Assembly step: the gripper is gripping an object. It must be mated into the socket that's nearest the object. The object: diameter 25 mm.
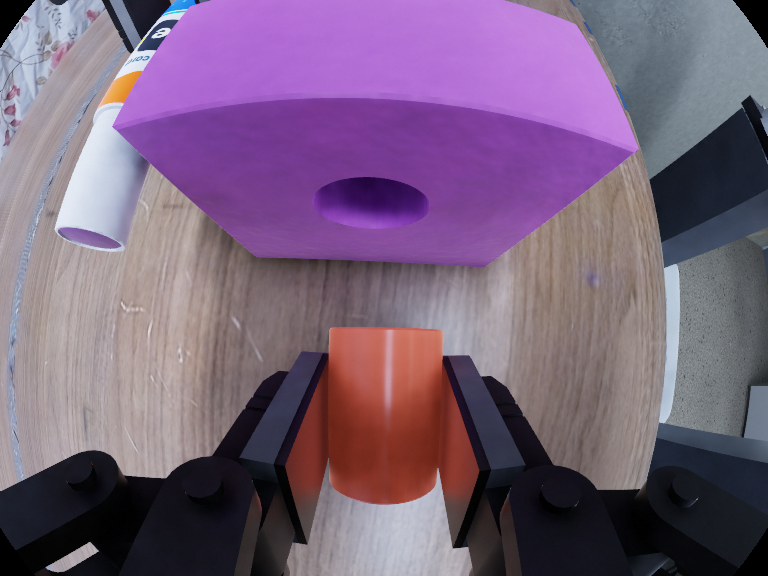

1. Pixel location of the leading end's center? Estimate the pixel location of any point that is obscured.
(386, 329)
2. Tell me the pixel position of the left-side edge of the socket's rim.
(313, 205)
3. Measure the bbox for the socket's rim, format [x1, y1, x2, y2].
[312, 177, 429, 228]
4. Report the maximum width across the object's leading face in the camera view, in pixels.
113
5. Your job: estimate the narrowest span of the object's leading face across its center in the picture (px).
4
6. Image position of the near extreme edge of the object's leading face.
(388, 327)
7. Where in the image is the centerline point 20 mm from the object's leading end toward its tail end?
(384, 418)
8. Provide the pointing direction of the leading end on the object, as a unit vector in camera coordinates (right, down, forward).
[0.02, -0.99, 0.17]
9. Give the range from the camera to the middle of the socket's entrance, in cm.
8.0 cm
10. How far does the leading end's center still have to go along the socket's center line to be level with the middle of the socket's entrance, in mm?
30.7 mm
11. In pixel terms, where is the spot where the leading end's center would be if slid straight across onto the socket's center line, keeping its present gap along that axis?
(364, 329)
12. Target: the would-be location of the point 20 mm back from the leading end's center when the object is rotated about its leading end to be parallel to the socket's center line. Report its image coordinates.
(382, 418)
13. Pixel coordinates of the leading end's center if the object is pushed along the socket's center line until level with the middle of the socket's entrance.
(390, 202)
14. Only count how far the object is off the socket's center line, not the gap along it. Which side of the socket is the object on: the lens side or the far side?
the lens side
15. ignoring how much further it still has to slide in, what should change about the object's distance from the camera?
make it farther
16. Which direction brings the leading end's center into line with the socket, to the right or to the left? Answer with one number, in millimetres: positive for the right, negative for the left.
-4.8
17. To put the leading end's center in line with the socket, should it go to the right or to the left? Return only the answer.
Left
